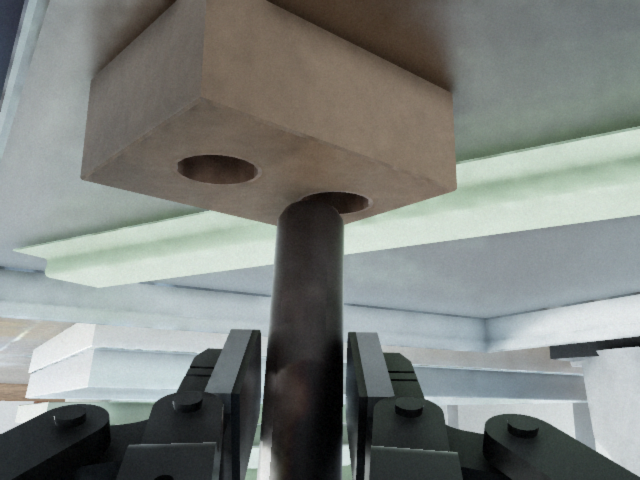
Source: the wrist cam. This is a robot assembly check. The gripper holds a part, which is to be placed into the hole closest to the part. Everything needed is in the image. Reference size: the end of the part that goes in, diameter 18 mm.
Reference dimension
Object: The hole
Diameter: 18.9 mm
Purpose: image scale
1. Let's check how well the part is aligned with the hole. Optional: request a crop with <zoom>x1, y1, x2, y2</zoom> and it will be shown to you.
<zoom>130, 130, 480, 480</zoom>
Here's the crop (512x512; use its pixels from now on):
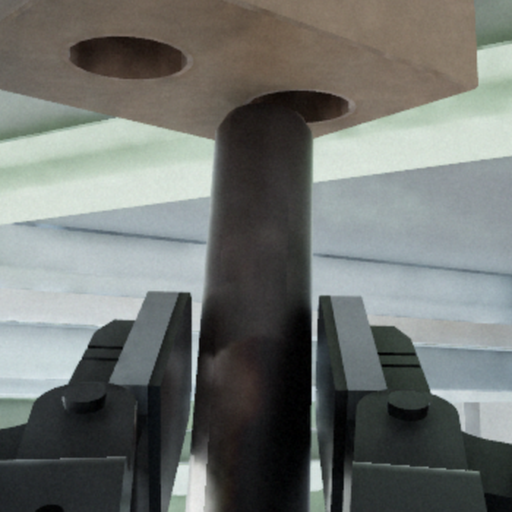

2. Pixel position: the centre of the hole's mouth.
(299, 107)

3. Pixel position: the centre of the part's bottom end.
(264, 124)

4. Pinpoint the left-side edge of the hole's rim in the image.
(247, 107)

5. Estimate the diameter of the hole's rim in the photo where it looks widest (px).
102

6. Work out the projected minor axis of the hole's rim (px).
32

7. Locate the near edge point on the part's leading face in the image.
(264, 100)

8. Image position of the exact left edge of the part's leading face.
(219, 122)

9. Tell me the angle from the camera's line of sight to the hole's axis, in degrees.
71.8

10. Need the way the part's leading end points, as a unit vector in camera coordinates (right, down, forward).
[0.03, -0.88, 0.47]

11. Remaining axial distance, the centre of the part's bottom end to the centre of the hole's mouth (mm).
3.4 mm

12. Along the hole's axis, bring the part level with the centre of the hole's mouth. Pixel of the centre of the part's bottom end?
(264, 106)

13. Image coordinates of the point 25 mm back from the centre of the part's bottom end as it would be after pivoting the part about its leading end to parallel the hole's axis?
(263, 259)

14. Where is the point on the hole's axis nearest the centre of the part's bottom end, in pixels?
(299, 125)

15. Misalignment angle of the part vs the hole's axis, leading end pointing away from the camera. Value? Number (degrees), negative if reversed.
+12.9

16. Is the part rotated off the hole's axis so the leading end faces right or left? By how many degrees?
1.4° right

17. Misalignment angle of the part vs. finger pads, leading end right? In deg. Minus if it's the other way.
+0.6

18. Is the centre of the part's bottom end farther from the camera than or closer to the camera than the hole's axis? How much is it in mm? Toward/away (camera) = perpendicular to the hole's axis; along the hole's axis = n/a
0.5 mm closer

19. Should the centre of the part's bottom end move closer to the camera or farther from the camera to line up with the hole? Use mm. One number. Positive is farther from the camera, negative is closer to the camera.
+0.5

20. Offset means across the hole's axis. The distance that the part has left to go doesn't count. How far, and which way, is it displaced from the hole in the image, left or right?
6.3 mm left

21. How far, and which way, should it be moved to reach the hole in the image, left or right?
6.3 mm right

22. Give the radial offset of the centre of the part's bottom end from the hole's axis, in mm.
6.3
